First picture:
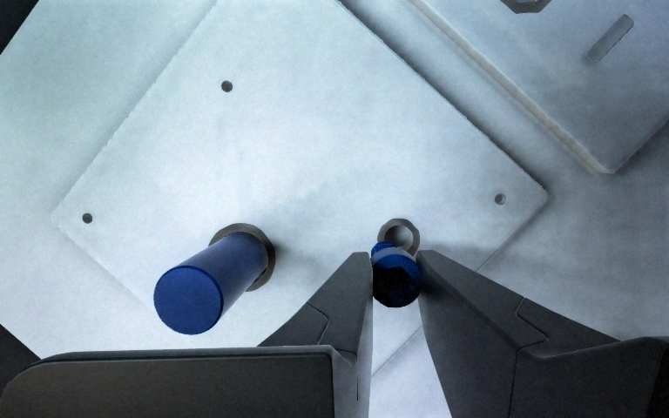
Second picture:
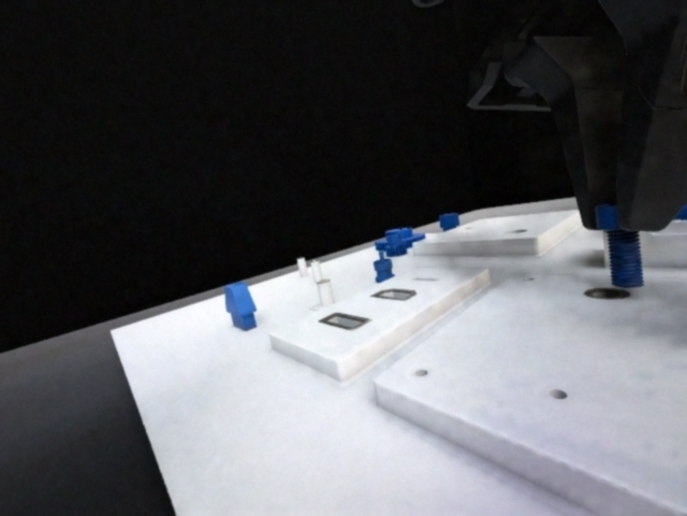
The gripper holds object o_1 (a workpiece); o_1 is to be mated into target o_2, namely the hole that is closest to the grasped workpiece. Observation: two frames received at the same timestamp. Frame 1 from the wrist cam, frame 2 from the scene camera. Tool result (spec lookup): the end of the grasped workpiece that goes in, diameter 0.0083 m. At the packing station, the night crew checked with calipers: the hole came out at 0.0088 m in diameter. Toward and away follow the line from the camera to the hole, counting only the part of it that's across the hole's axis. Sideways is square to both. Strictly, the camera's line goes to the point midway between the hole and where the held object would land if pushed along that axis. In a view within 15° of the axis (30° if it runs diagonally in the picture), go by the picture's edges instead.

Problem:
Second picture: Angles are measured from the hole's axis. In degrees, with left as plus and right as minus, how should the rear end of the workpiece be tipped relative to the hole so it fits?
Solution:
-2.3°
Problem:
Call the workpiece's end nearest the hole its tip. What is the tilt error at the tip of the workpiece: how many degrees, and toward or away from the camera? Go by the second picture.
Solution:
2.4° toward the camera
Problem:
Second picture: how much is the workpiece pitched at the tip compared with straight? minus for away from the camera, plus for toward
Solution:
+2.4°
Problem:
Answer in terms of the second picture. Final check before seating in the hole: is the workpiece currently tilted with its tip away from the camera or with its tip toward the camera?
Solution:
It is tilted with its tip 2.4° toward the camera.
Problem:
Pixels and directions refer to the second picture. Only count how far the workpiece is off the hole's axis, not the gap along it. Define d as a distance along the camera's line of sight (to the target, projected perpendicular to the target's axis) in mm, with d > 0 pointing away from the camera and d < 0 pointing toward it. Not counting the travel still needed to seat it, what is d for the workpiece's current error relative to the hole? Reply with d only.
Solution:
-1.4
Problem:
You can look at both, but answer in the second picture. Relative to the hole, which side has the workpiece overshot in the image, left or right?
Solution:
Right
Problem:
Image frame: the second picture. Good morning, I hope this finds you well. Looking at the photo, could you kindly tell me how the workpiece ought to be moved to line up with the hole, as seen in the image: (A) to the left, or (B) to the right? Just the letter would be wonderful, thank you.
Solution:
A
